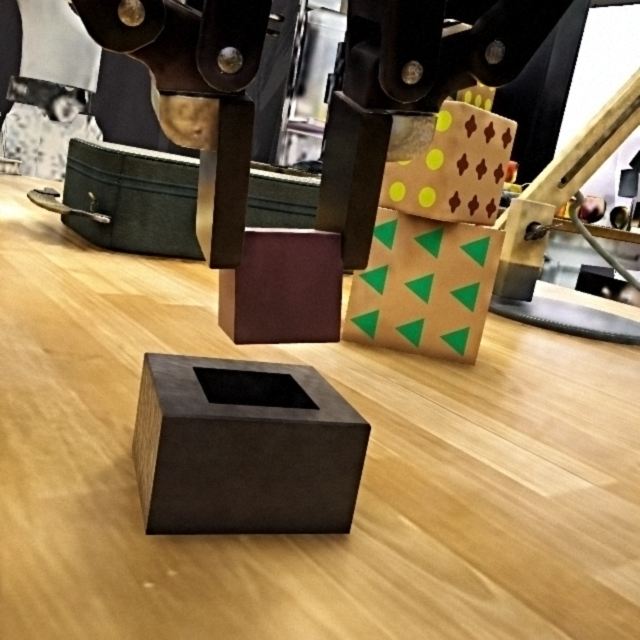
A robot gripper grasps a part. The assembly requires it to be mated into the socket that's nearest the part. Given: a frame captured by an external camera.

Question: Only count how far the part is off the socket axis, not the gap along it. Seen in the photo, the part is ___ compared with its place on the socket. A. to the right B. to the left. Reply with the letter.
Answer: A

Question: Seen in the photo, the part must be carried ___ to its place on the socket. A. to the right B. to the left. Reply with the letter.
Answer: B

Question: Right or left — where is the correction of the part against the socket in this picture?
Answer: Left

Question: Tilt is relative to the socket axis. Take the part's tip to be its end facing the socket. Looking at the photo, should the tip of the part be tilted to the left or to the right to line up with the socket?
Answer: To the left.

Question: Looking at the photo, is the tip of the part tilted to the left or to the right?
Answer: To the right.

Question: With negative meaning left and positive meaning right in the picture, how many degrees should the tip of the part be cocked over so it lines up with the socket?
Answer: -8°

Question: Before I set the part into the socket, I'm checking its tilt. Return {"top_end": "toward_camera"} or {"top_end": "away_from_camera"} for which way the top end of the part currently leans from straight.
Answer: {"top_end": "away_from_camera"}

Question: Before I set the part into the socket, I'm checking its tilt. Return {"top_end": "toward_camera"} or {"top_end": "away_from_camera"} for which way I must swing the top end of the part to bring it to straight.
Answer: {"top_end": "toward_camera"}

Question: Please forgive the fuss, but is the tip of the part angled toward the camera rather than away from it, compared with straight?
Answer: Yes

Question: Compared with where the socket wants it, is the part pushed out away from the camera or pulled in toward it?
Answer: Pushed out

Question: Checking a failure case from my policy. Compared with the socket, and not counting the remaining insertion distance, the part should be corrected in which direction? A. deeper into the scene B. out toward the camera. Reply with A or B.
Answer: B
